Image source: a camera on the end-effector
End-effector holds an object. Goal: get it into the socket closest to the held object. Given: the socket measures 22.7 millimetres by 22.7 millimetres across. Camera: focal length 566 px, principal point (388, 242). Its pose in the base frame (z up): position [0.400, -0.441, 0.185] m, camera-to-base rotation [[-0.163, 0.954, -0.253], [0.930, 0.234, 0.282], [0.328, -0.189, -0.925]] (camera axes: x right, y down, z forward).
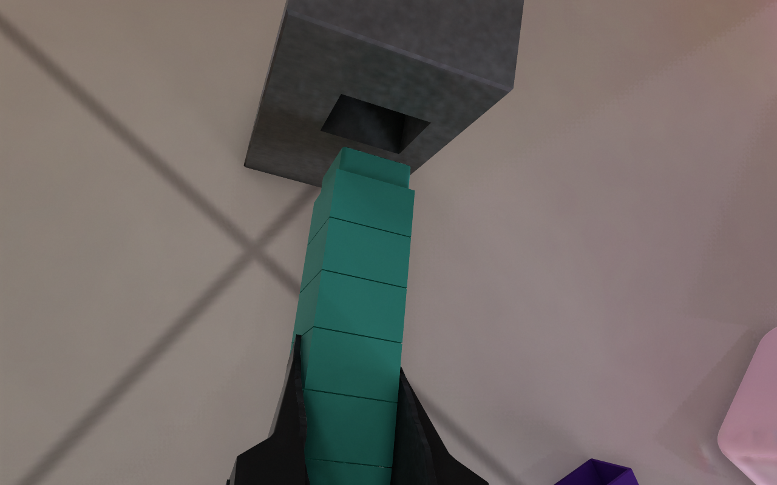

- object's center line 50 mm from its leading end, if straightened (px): (330, 360)
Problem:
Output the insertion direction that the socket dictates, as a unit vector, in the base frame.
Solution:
[-1.00, 0.00, 0.00]
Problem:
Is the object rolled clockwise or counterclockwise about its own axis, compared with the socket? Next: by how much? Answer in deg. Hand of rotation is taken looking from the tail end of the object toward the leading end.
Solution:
clockwise, 2°
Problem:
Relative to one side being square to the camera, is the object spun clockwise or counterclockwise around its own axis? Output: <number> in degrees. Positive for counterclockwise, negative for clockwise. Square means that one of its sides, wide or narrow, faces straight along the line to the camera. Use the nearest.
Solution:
-16
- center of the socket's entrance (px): (372, 126)
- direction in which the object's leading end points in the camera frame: [0.09, -0.91, 0.39]
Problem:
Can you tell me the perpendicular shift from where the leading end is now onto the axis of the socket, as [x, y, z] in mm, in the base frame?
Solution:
[0.0, -2.4, 8.9]
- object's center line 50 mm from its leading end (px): (342, 358)
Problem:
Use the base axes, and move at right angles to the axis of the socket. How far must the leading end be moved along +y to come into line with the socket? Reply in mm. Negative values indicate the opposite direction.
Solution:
-2.4
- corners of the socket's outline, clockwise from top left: (341, 93), (431, 122), (399, 154), (320, 130)
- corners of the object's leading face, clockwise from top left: (343, 145), (411, 165), (385, 194), (322, 177)
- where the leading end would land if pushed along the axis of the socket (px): (371, 141)
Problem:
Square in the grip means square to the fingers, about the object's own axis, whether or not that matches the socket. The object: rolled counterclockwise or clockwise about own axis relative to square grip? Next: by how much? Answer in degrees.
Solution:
clockwise, 2°
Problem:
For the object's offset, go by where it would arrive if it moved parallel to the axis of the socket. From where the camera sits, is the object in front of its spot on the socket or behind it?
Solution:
behind
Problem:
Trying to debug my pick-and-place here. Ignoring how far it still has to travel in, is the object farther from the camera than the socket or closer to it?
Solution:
Farther
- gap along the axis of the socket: 8.8 mm
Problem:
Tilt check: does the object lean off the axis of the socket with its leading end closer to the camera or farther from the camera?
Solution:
farther
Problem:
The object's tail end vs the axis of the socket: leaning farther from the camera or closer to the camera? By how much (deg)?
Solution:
closer, 9°
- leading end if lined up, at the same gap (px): (366, 158)
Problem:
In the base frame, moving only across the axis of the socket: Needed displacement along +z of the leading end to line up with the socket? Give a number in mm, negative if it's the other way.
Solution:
8.9
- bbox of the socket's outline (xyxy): [320, 93, 431, 154]
